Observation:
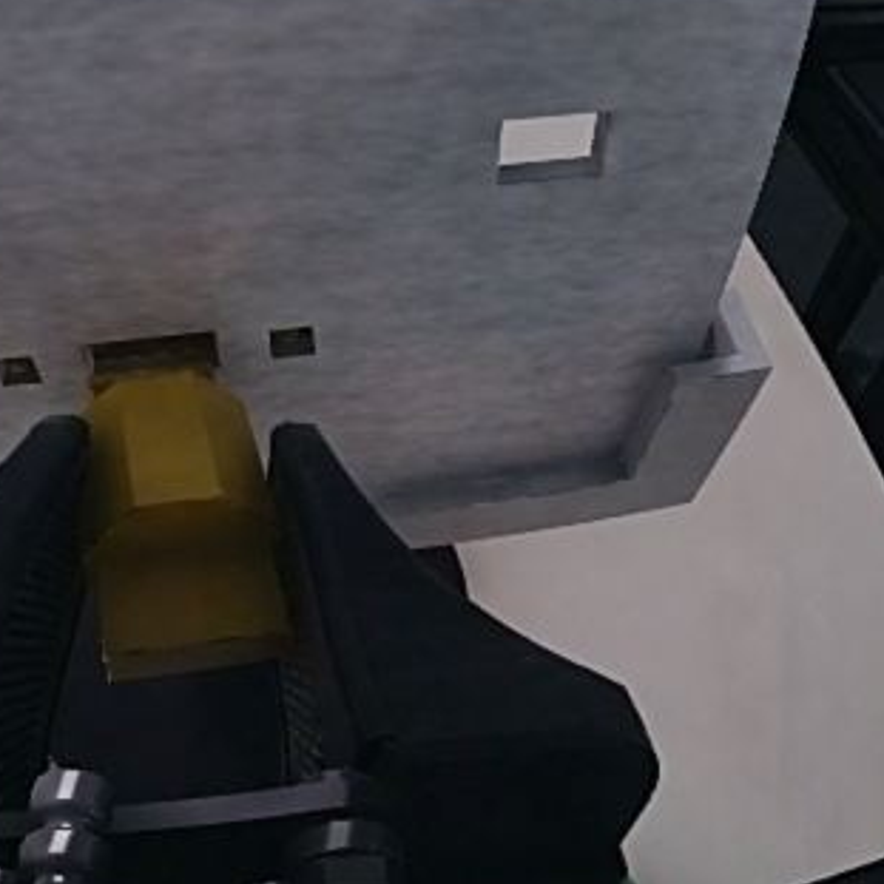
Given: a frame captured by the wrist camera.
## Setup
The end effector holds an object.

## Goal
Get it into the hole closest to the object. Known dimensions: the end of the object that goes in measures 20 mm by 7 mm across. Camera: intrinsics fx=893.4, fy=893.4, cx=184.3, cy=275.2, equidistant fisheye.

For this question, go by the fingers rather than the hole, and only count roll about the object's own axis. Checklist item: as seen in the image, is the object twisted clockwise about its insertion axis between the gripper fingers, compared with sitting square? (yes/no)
No

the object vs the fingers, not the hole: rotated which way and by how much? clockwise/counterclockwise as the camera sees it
counterclockwise, 4°

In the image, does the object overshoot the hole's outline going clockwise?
Yes.

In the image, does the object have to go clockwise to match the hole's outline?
No.

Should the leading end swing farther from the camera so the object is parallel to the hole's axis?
no

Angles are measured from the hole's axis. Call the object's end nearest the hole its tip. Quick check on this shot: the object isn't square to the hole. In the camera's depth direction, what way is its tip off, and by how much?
Away from the camera, 14°

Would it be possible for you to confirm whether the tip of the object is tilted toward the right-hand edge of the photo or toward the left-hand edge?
It is tilted toward the left-hand edge.

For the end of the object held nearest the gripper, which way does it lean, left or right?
right

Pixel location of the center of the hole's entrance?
(151, 358)

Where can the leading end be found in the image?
(150, 381)

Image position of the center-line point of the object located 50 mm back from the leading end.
(196, 640)

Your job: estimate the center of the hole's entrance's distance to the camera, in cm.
14.6 cm

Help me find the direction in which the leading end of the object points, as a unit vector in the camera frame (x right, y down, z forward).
[-0.14, -0.53, 0.84]

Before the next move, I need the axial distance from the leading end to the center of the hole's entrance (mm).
4.7 mm

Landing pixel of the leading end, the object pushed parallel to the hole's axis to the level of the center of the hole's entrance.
(150, 358)
